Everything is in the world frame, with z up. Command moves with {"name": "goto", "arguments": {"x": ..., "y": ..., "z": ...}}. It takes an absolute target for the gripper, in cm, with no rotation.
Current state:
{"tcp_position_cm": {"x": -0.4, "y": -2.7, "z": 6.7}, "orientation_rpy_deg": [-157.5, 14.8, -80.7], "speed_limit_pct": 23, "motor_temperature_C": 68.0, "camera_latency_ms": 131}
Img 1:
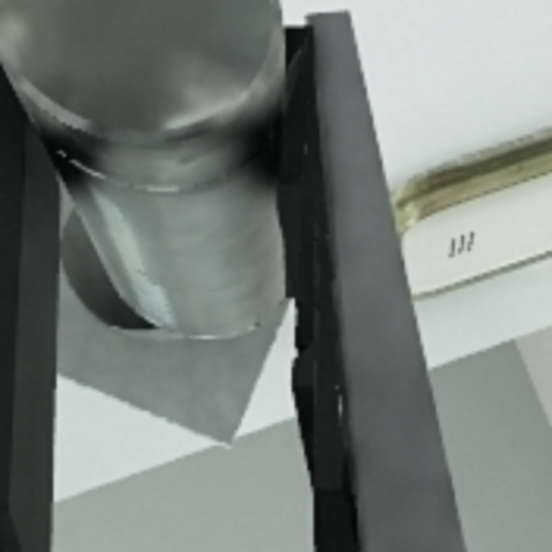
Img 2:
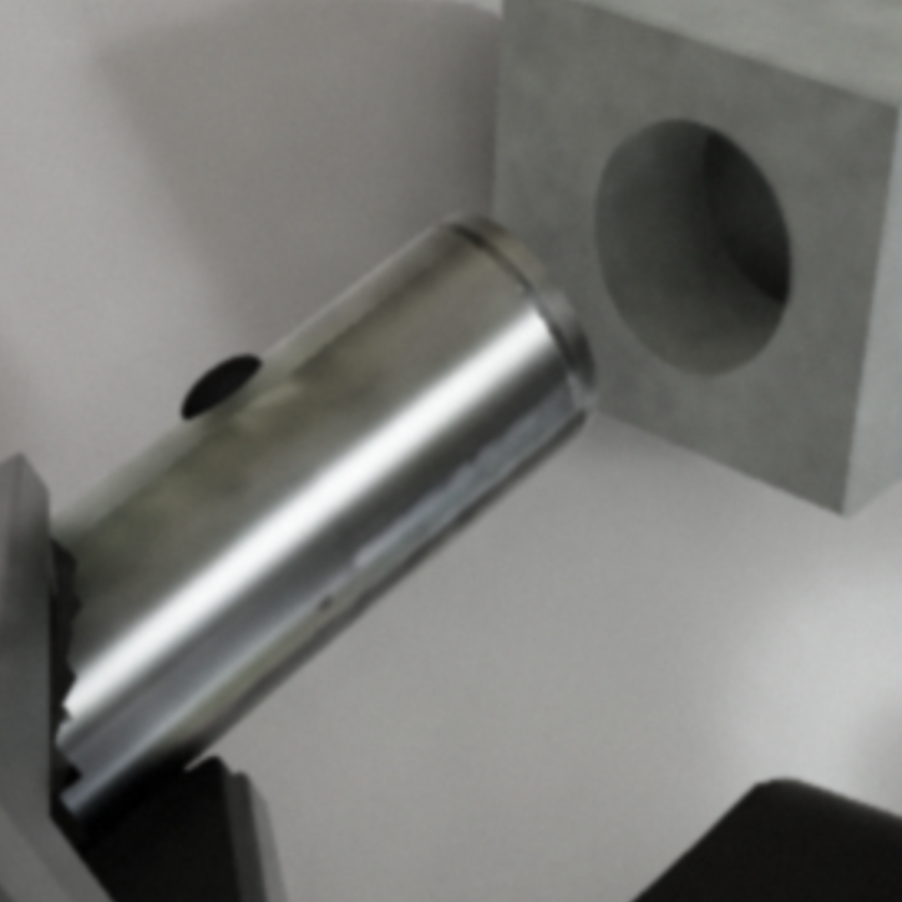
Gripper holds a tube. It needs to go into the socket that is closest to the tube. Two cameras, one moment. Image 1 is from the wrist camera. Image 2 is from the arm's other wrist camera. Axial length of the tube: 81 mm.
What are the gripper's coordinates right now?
{"x": -0.4, "y": -2.7, "z": 6.7}
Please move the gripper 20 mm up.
{"name": "goto", "arguments": {"x": -0.4, "y": -2.7, "z": 8.7}}
